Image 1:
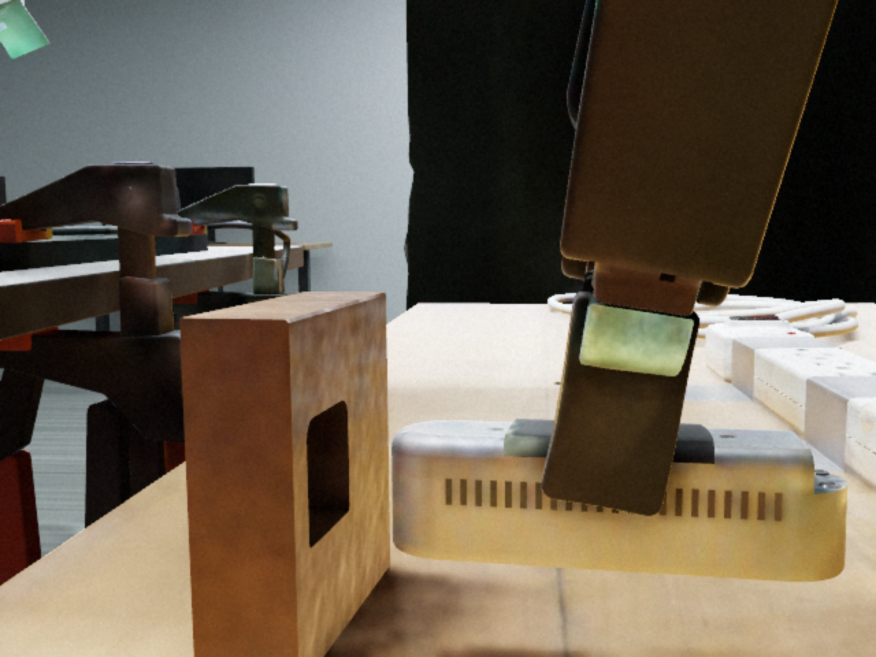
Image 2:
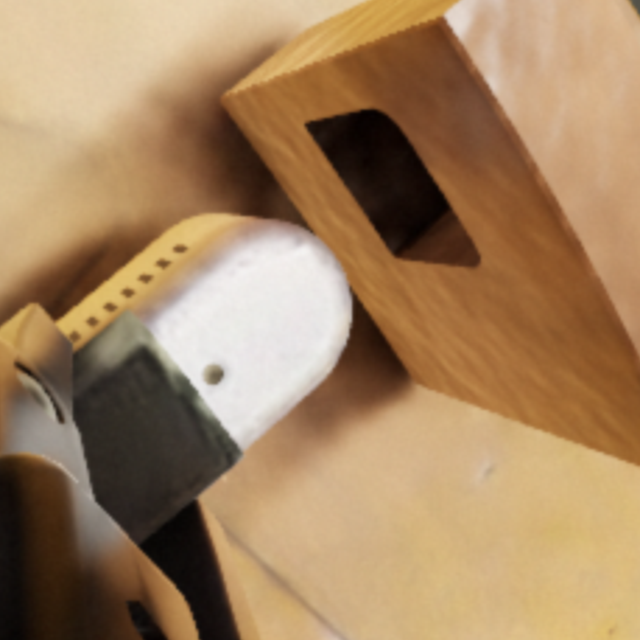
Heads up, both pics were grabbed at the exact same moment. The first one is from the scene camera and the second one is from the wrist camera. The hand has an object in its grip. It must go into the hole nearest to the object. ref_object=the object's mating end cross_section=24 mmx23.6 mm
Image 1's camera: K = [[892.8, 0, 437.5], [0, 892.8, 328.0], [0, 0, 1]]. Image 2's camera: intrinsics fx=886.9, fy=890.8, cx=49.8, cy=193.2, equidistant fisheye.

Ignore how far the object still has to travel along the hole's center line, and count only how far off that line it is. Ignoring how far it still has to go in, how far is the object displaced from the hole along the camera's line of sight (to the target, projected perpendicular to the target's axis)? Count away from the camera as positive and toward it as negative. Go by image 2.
+1.6 mm
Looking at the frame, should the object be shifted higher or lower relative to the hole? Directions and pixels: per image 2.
Lower
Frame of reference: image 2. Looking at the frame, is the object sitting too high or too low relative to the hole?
Too high
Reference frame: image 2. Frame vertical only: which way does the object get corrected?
Toward the bottom
